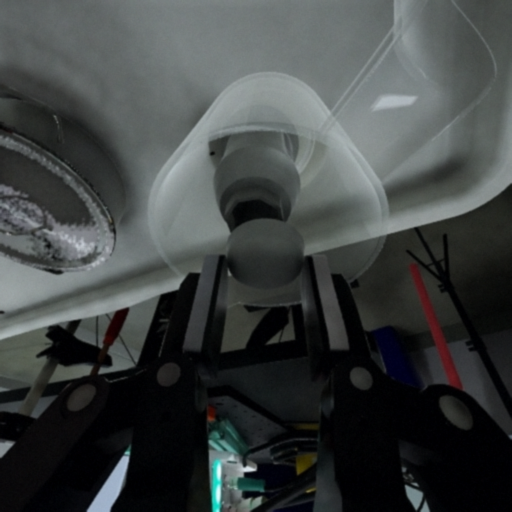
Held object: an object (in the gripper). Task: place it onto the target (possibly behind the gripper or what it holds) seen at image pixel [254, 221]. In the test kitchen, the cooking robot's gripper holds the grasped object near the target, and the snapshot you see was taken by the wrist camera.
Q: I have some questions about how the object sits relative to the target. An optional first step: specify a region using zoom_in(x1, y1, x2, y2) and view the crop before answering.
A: zoom_in(200, 170, 330, 300)
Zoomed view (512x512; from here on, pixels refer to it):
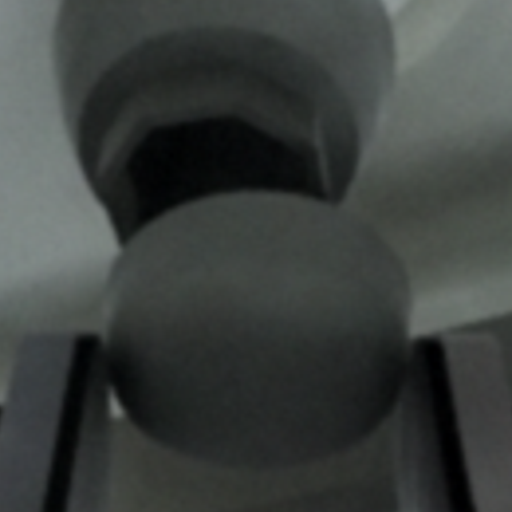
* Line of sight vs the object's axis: 44 degrees
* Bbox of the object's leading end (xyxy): [104, 191, 411, 415]

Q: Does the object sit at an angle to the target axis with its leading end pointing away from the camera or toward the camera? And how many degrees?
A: Away, 1 degree
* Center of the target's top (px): (214, 200)
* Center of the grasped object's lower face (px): (256, 314)
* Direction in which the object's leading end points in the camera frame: [0.03, -0.71, 0.71]
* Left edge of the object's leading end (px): (103, 309)
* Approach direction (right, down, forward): [0.04, -0.72, 0.69]
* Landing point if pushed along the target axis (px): (258, 241)

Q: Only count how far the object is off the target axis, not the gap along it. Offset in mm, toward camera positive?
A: -5 mm

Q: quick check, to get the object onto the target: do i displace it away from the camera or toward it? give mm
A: toward the camera, 5 mm
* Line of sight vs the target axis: 39 degrees
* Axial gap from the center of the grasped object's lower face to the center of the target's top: 11 mm
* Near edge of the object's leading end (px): (264, 190)
